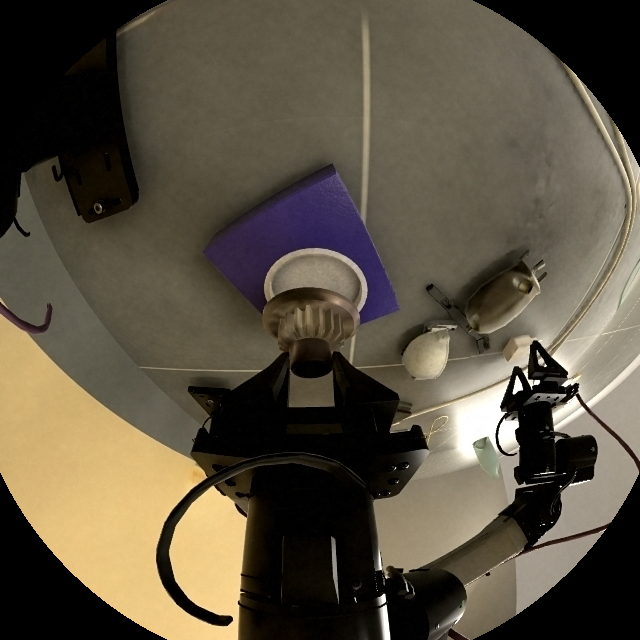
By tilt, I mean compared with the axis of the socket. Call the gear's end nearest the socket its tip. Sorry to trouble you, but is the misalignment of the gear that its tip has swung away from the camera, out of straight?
No
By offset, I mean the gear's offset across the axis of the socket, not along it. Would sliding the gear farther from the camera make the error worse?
Yes
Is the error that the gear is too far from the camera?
Yes
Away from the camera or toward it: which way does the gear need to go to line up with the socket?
toward
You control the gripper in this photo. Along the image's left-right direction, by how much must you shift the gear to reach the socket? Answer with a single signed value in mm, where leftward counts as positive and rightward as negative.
-4.1 mm
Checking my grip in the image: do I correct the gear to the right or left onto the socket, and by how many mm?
Right, 4.1 mm
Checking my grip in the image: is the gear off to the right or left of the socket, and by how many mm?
Left, 4.1 mm
